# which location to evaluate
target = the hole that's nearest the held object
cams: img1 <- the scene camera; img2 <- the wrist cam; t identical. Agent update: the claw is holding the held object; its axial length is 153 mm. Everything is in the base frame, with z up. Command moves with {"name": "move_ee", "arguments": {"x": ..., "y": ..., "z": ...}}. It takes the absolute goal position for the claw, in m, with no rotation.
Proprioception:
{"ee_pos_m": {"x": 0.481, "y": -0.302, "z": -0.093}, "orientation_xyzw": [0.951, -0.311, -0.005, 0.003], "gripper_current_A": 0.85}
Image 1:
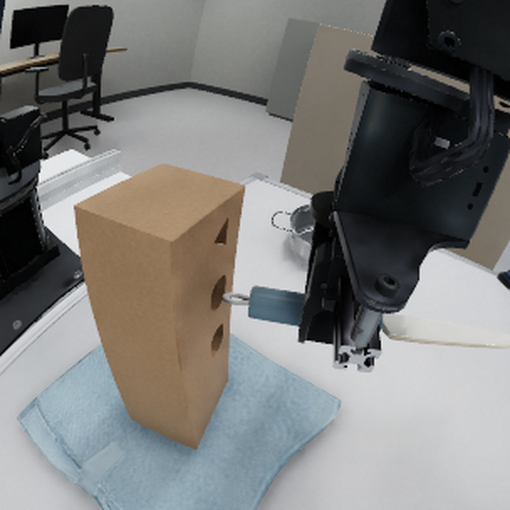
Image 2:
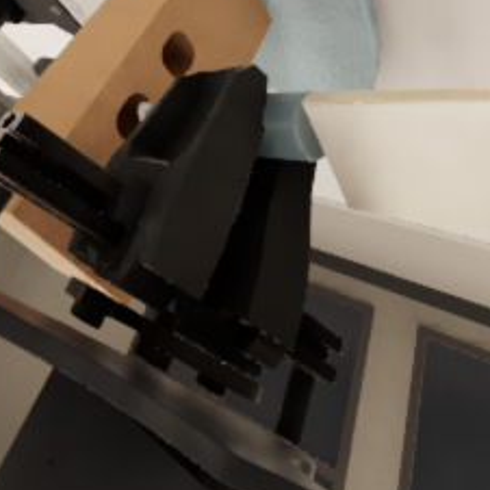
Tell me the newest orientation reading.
[0.951, -0.311, -0.005, 0.003]

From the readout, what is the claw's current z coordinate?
-0.093 m
